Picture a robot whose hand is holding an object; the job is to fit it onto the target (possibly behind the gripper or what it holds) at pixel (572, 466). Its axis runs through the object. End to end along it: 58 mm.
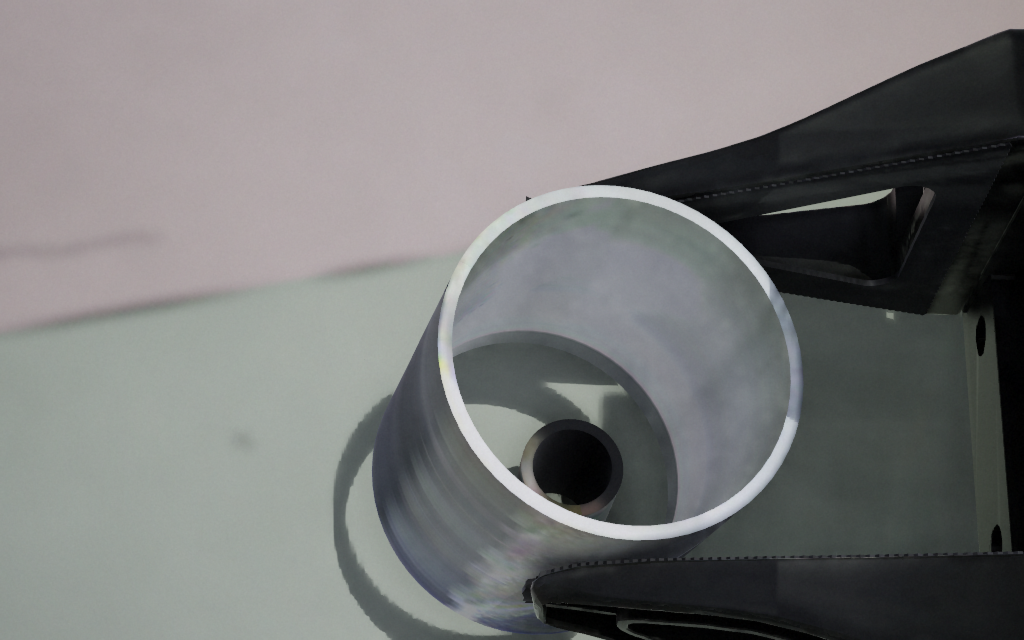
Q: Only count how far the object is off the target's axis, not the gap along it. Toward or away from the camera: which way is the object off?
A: Toward the camera

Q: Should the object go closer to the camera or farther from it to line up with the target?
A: Farther

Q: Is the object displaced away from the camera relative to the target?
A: No

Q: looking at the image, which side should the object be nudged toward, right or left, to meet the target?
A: right

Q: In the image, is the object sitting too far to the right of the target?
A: No

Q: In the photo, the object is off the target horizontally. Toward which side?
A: The left side

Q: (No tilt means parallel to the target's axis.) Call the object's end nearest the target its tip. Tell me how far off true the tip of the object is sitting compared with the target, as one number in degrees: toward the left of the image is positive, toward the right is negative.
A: 8°

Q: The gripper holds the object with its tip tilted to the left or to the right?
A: The tip is tilted to the left.
